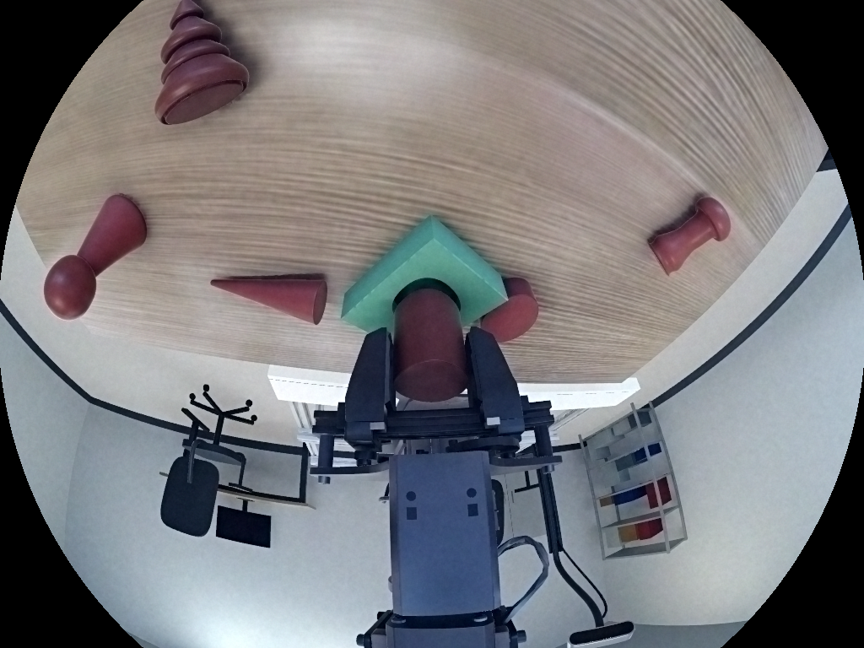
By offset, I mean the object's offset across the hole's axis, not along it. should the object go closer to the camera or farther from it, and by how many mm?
closer to the camera, 3.1 mm

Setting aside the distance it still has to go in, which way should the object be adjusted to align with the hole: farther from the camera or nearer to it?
Nearer

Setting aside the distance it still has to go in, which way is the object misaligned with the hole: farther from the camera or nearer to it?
Farther
